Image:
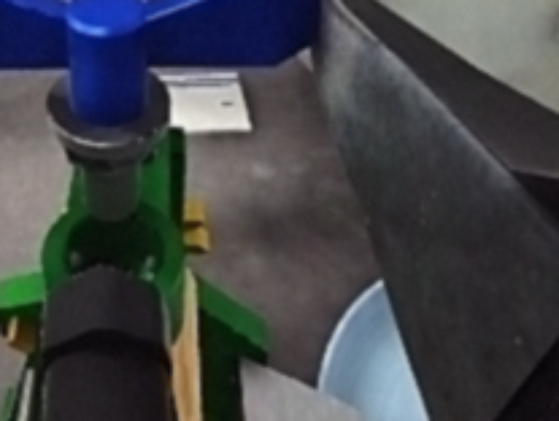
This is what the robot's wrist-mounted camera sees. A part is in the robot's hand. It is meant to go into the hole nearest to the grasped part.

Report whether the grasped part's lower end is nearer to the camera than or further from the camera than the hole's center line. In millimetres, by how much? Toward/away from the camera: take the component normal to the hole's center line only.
Further, 10.0 mm

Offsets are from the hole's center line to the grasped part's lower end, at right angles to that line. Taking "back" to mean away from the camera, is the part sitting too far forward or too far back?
too far back

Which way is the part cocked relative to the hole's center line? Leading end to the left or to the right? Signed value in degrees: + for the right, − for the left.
-1.6
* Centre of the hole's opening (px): [112, 250]
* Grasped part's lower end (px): [111, 202]
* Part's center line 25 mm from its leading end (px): [109, 119]
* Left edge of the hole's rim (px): [63, 253]
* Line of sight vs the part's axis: 38.9°
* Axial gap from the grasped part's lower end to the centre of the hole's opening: 2.9 mm
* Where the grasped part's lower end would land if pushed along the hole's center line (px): [111, 211]
